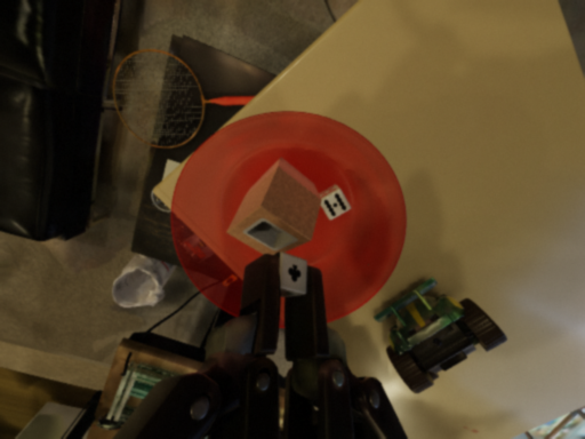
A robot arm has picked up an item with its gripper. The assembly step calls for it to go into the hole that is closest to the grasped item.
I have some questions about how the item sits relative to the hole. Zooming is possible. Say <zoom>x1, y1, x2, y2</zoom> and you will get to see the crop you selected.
<zoom>230, 190, 360, 320</zoom>
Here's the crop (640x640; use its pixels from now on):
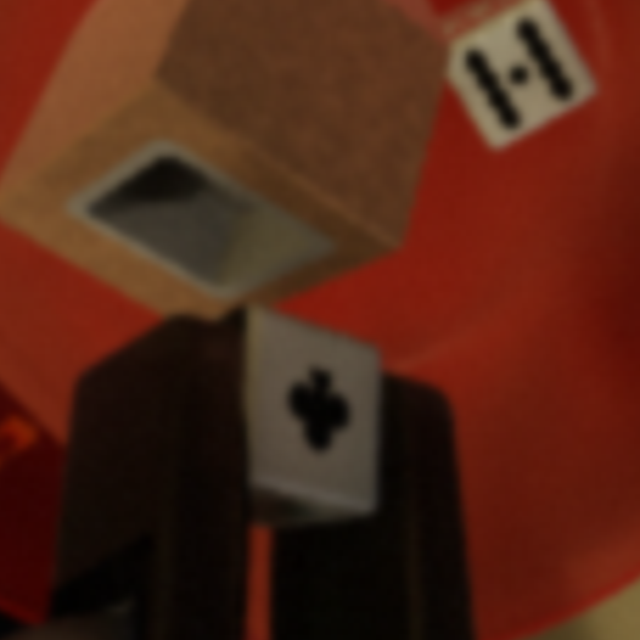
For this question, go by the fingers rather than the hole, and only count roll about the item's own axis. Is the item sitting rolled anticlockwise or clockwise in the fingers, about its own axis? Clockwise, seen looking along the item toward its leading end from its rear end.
clockwise
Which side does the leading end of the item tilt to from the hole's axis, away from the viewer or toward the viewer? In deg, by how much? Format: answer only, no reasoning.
toward, 7.5°
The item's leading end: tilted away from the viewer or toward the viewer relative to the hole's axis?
toward
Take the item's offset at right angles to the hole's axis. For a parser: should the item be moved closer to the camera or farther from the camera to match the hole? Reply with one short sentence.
It should be moved closer to the camera.
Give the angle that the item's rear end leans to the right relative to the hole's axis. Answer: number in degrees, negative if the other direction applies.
12.2
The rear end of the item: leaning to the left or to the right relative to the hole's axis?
right
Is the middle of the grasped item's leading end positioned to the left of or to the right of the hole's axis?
right
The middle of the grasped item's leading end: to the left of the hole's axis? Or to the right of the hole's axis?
right
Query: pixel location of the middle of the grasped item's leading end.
(266, 338)
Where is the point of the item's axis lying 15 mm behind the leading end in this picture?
(252, 497)
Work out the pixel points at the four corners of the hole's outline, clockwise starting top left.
(81, 210), (172, 149), (317, 244), (216, 292)
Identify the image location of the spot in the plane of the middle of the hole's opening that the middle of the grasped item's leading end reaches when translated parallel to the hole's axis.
(288, 270)
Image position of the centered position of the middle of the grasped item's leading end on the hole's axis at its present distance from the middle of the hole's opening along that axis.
(170, 293)
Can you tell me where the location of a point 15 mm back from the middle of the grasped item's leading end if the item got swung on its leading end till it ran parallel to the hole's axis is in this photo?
(220, 484)
